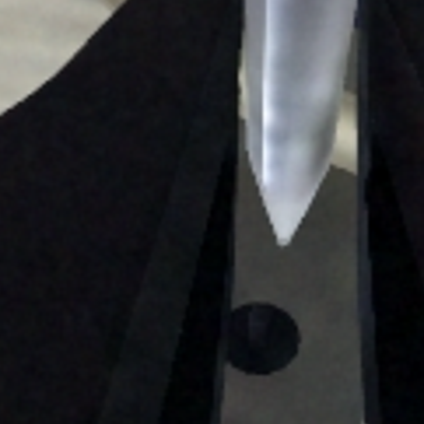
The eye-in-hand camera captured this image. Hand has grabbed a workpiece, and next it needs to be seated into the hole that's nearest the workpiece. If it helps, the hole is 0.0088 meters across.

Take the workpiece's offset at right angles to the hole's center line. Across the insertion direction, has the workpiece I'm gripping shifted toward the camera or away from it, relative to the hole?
It has shifted away from the camera.

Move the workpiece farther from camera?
No

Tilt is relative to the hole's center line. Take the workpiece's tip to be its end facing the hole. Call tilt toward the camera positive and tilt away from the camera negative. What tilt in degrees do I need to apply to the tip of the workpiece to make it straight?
+10°

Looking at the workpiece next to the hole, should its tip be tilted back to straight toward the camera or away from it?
Its tip should be tilted back toward the camera.
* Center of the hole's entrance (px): (259,338)
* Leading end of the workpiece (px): (283,241)
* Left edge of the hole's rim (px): (217,335)
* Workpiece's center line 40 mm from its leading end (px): (299,20)
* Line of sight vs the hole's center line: 29°
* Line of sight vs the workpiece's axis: 23°
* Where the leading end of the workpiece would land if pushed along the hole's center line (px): (278,316)
